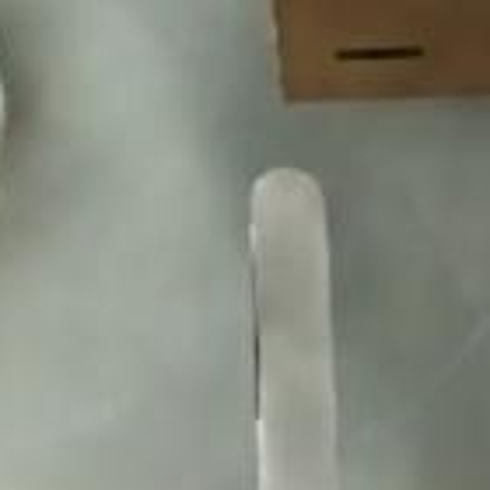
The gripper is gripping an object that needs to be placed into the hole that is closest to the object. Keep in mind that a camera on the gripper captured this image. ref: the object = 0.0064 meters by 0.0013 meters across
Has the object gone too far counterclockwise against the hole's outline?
No
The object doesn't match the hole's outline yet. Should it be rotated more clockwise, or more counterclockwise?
It should be rotated more counterclockwise.
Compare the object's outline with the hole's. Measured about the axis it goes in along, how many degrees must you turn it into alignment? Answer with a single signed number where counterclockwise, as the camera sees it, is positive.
+17 degrees
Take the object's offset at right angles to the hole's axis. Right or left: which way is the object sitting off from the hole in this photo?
left
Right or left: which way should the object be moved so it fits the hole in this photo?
right
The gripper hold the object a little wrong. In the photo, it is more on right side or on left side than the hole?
Left side
